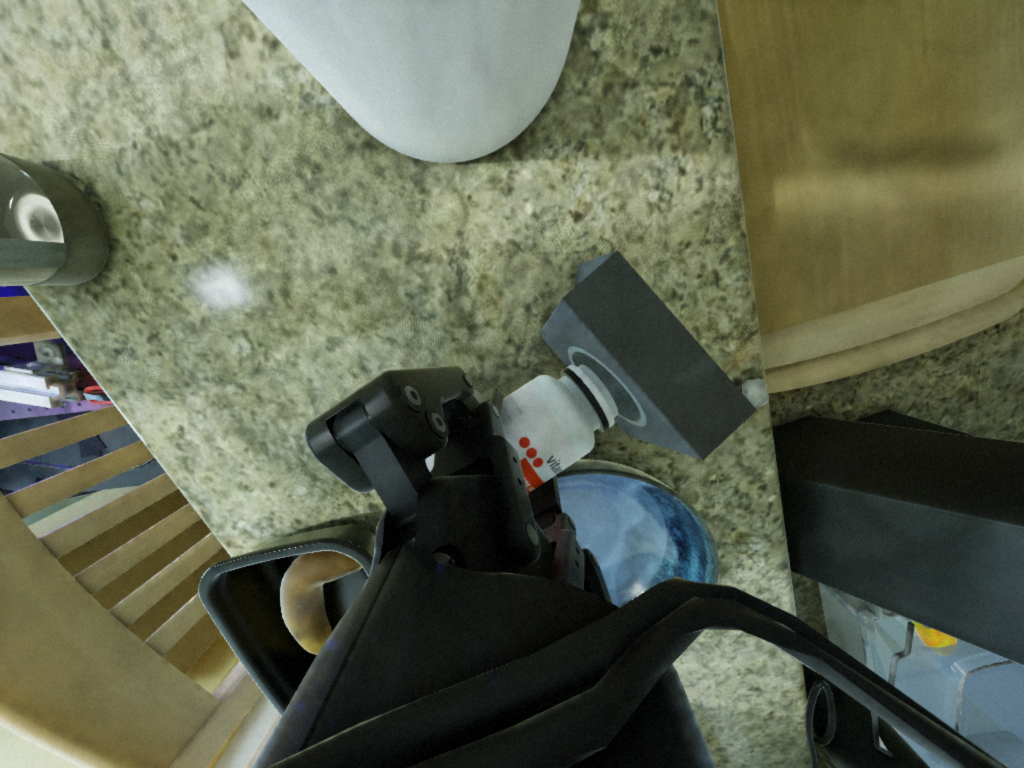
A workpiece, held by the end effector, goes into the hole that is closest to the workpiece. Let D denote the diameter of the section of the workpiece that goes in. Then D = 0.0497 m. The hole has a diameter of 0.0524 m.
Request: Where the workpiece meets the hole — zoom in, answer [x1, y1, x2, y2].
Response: [480, 270, 710, 500]
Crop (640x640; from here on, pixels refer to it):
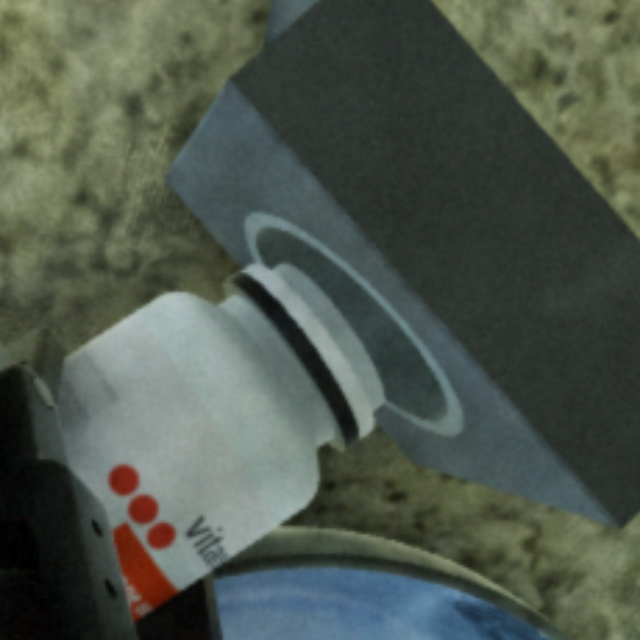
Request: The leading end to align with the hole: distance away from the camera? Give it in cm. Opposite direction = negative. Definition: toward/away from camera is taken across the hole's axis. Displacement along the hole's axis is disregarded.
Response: 0.32
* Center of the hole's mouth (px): (345, 324)
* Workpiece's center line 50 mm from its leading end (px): (120, 472)
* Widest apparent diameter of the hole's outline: 265 px
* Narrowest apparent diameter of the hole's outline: 69 px
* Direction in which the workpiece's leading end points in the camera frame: [0.83, -0.55, 0.02]
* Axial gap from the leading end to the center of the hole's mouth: 0.46 cm
